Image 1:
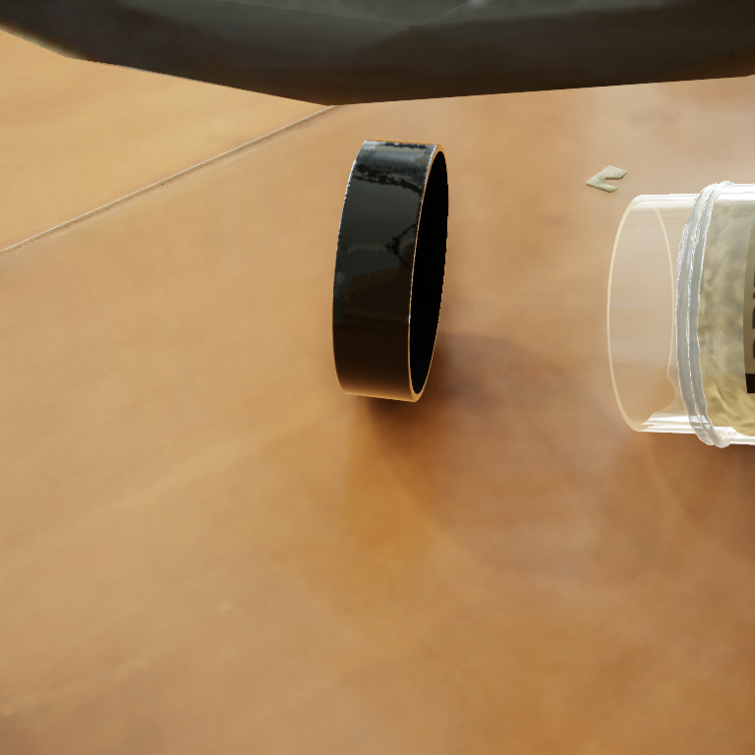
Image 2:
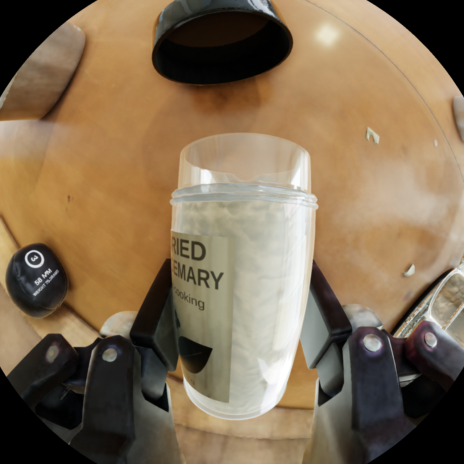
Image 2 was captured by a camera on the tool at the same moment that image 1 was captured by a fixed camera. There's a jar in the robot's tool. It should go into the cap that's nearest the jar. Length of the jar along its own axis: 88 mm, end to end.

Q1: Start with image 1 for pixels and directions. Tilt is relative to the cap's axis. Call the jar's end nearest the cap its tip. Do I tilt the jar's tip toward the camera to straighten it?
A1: Yes.
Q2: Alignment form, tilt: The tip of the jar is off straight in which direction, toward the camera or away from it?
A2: The tip is off straight by 17° away from the camera.
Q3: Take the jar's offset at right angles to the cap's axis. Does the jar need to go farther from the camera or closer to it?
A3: Closer to the camera, by 3 mm.
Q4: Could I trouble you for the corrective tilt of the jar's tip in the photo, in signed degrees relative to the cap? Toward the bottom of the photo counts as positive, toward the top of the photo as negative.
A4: -5°
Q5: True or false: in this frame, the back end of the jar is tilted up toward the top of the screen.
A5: True
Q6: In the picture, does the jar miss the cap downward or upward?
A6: It misses downward in the picture.
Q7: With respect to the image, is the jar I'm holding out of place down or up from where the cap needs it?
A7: down
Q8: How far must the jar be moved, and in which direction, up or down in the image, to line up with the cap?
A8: 3 mm up
